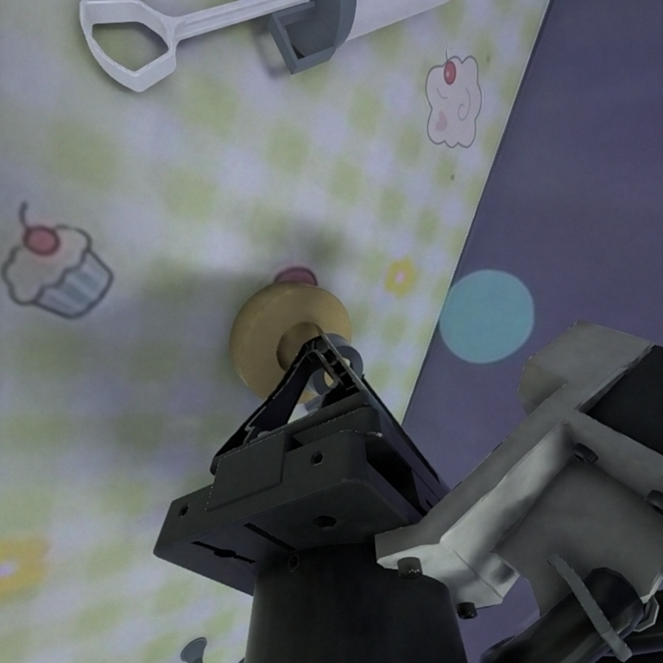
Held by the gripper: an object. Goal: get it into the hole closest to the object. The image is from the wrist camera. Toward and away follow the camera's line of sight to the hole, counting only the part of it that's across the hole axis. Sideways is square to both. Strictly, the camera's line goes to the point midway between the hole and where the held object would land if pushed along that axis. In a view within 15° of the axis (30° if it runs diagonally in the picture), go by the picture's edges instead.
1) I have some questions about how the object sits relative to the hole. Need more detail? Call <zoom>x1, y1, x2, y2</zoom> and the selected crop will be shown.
<zoom>230, 270, 380, 420</zoom>
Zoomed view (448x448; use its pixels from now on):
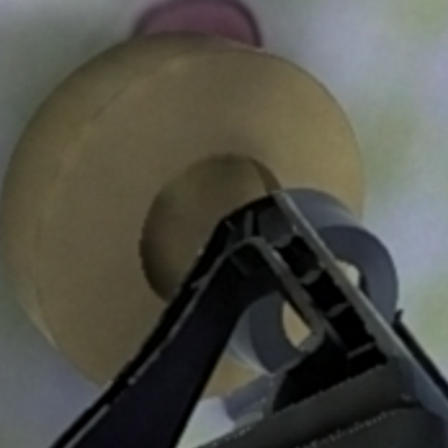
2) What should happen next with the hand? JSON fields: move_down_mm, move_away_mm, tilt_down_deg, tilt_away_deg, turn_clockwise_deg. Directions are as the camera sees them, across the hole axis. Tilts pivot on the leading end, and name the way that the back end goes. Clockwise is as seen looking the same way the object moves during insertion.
{"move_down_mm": 0.2, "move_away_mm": 7.1, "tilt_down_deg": -1, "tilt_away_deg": 7, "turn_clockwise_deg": 0}
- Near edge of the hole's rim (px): (157, 194)
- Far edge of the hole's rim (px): (271, 270)
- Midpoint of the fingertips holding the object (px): (317, 276)
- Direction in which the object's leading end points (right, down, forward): [-0.48, -0.25, 0.84]
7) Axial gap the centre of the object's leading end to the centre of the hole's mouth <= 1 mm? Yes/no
No
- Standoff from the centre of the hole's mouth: 36.2 mm
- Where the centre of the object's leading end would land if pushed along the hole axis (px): (195, 219)
